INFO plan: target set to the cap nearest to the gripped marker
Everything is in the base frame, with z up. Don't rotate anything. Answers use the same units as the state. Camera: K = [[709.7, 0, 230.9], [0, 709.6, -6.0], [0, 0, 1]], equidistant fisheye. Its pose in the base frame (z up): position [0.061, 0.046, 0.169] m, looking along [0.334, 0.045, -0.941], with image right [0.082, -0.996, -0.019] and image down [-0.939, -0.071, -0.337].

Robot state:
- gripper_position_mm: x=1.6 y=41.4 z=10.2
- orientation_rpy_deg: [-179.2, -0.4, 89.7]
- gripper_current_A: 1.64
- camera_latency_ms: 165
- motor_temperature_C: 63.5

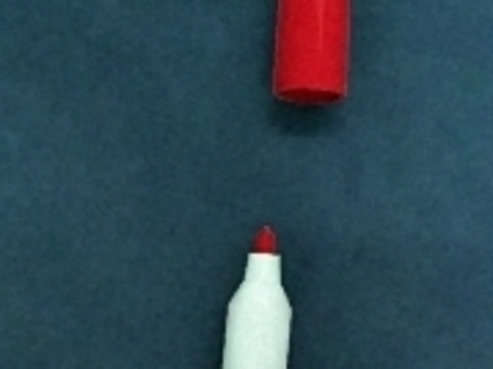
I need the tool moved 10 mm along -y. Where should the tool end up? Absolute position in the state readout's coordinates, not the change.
x=1.6 y=31.4 z=10.2
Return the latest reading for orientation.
[-179.2, -0.4, 89.7]
